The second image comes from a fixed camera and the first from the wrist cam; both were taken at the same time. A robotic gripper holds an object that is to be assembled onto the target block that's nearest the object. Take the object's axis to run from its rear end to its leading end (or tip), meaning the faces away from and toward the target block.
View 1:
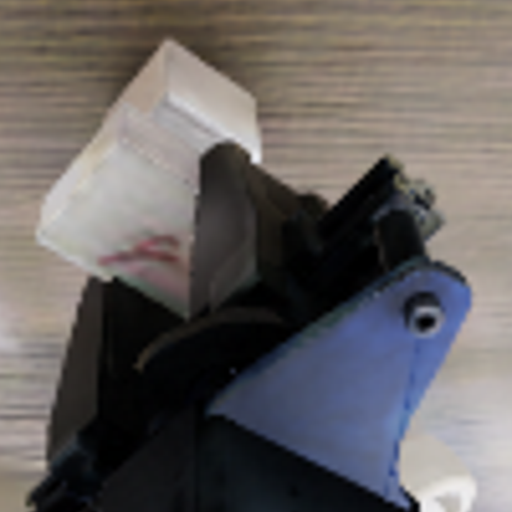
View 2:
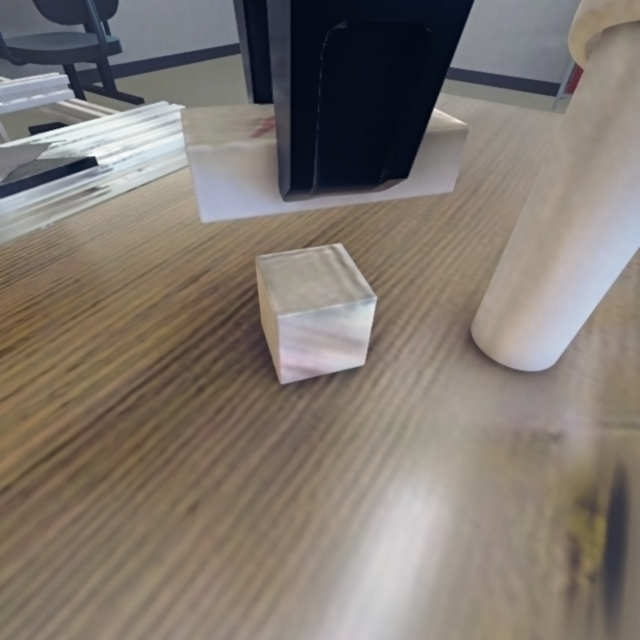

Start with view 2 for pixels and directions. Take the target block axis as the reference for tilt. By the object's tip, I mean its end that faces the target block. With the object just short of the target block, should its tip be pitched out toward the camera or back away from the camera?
Back away from the camera
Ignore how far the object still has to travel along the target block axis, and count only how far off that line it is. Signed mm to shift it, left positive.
1 mm
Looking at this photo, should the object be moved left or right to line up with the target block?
It should be moved left.
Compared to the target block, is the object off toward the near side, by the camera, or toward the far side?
Toward the far side, 5 mm.
